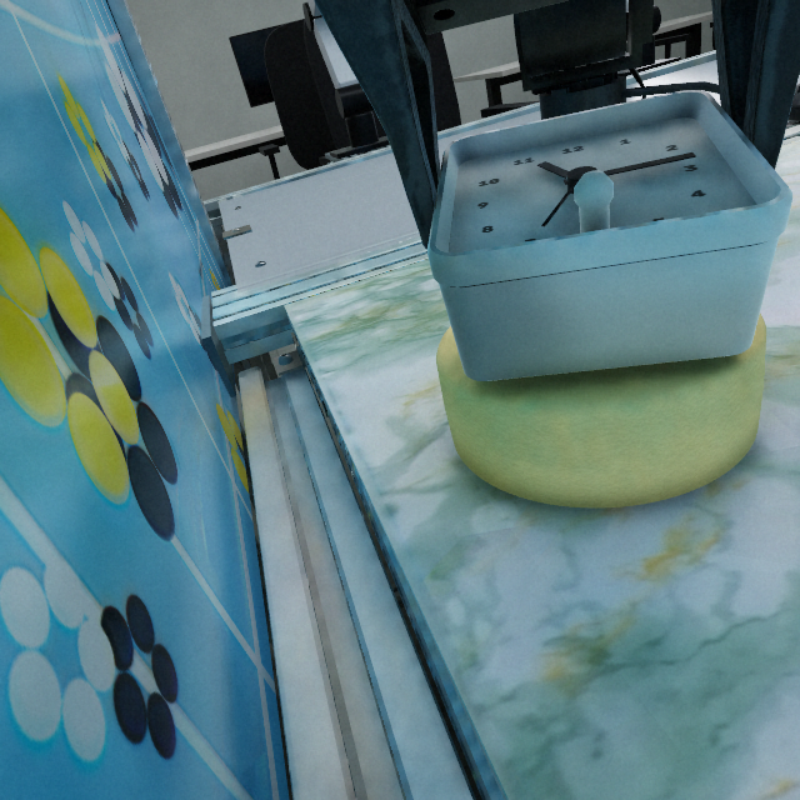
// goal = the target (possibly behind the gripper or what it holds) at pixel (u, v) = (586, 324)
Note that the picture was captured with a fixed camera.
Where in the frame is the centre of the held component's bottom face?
(586, 294)

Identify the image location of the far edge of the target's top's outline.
(582, 271)

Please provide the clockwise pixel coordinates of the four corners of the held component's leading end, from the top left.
(471, 253), (688, 218), (758, 356), (463, 387)

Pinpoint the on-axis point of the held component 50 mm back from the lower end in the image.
(580, 136)

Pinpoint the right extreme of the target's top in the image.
(758, 305)

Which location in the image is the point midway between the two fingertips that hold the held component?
(585, 220)

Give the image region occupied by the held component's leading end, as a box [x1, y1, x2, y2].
[463, 218, 758, 387]

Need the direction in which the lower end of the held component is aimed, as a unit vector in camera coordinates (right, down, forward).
[0.24, 0.72, 0.65]

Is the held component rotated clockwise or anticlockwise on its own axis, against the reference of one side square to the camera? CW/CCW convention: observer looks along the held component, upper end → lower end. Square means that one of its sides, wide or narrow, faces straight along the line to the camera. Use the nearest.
Anticlockwise

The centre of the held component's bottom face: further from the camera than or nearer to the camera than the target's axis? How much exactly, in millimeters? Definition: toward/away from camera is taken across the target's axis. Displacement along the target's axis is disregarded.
Nearer, 0.8 mm

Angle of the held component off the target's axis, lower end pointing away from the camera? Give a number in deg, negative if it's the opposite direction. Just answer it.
11.8

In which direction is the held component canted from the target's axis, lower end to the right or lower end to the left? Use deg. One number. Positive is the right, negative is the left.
-1.5

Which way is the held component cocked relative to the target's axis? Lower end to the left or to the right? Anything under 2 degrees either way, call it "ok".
ok
